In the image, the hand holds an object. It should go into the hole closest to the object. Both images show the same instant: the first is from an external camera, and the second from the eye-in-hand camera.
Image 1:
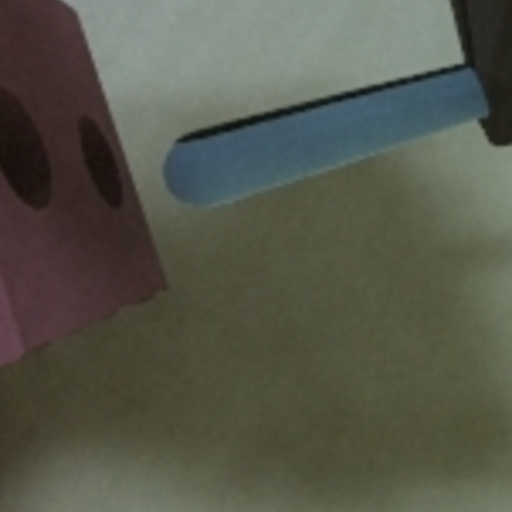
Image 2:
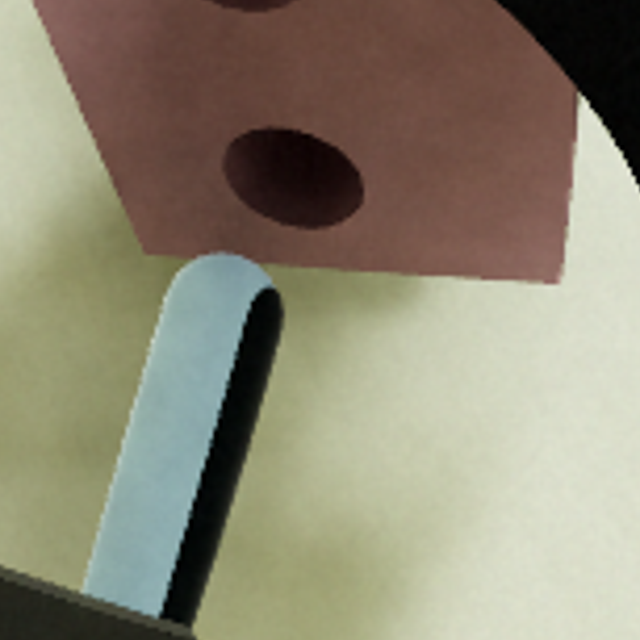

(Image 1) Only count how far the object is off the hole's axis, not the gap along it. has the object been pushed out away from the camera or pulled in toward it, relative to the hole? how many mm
pushed out away from the camera, 5.1 mm

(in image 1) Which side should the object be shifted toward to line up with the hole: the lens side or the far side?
the lens side

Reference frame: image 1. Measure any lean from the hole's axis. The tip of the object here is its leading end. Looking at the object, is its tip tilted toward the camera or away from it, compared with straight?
toward

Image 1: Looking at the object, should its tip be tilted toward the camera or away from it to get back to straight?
away

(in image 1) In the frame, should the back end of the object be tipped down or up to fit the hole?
up

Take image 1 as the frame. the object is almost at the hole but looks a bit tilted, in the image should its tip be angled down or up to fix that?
its tip should be angled down.

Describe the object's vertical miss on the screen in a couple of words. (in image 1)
Too far down
